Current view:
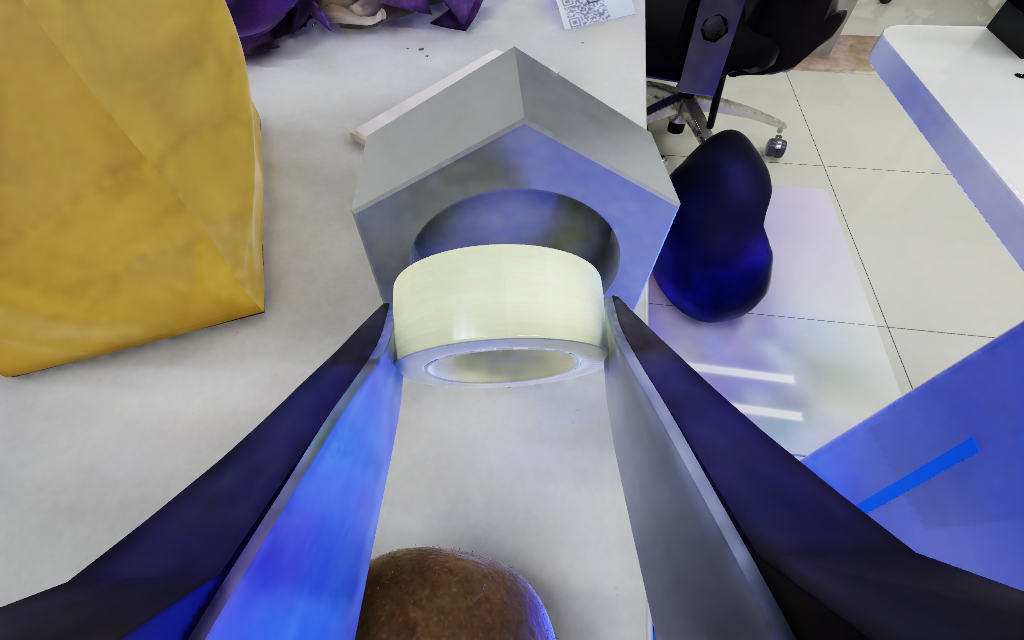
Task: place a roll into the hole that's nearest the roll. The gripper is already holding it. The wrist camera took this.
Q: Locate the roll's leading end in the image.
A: (498, 291)

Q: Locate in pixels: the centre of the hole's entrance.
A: (516, 272)

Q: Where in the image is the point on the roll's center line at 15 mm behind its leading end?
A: (502, 356)

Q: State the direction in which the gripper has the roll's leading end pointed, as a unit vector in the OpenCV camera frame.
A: [-0.06, -0.95, 0.32]

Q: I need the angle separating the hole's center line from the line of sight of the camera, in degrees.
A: 49 degrees

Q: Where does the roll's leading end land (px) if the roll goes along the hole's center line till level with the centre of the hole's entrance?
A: (497, 260)

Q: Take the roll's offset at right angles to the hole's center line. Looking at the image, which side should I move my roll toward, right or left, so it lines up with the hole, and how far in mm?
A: Right, 4.4 mm

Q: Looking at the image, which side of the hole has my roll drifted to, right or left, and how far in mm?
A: Left, 4.4 mm

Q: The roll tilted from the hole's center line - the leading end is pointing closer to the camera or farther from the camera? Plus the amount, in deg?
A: closer, 16 degrees

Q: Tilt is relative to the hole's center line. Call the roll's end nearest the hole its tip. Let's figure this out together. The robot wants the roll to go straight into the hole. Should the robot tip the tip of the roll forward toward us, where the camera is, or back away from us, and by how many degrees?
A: Back away from us, 16 degrees.

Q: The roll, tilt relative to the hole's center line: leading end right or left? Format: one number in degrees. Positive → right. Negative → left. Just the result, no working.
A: 1

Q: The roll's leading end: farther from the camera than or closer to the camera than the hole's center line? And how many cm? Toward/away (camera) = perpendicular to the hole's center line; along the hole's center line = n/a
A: closer, 0.47 cm

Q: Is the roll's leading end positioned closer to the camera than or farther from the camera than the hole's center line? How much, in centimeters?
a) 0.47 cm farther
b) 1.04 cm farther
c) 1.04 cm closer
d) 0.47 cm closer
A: d
